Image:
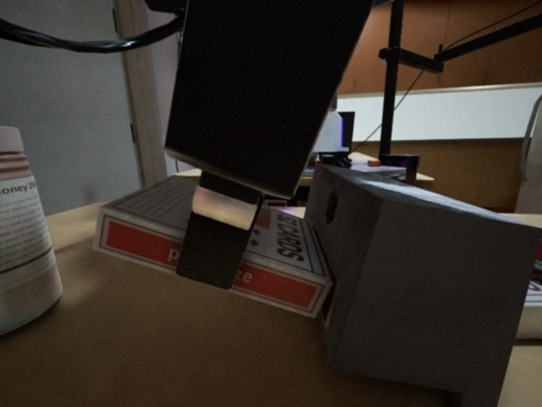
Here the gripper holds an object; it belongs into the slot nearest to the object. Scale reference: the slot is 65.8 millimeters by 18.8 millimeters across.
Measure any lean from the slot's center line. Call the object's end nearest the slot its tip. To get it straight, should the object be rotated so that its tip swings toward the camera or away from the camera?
Toward the camera
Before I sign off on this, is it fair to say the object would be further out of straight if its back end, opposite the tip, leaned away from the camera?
No
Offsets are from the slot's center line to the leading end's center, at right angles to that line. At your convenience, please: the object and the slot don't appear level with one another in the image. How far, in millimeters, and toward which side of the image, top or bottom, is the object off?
Toward the top, 0.9 mm
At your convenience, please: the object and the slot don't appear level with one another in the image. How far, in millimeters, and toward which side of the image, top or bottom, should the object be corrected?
Toward the bottom, 0.9 mm
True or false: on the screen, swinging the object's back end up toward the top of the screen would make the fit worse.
True
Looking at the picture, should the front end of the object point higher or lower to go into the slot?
higher
